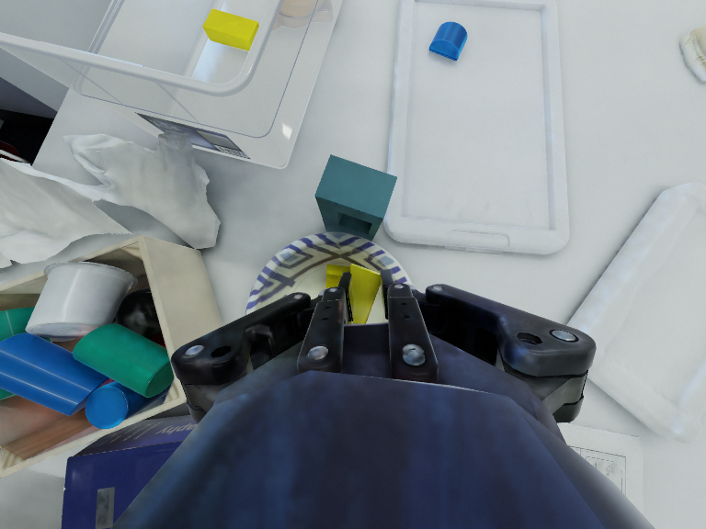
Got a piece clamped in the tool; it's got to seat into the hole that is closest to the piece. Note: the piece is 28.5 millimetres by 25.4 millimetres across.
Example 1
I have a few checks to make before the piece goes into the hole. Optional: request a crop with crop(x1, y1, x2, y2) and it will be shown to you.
crop(300, 190, 440, 330)
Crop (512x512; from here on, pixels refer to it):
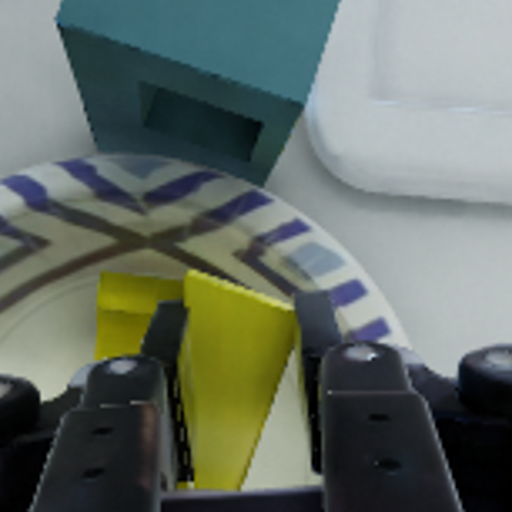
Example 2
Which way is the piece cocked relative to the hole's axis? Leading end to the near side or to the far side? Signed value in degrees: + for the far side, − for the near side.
-10
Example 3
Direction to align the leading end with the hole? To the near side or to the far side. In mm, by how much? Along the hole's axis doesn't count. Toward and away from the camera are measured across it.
Hard to tell from this view: probably between 3.0 mm to the far side and 13.0 mm to the far side. I'd look again from closer, or from another side.
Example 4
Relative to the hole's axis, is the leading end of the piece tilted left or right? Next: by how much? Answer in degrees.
Right, 1°
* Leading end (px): (242, 289)
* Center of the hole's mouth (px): (198, 124)
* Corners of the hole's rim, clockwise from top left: (137, 79), (264, 122), (248, 162), (142, 126)
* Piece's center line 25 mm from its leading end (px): (203, 398)
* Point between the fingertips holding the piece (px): (244, 337)
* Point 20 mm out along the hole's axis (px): (169, 206)
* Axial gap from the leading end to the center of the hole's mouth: 33.3 mm
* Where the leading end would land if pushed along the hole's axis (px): (289, 148)
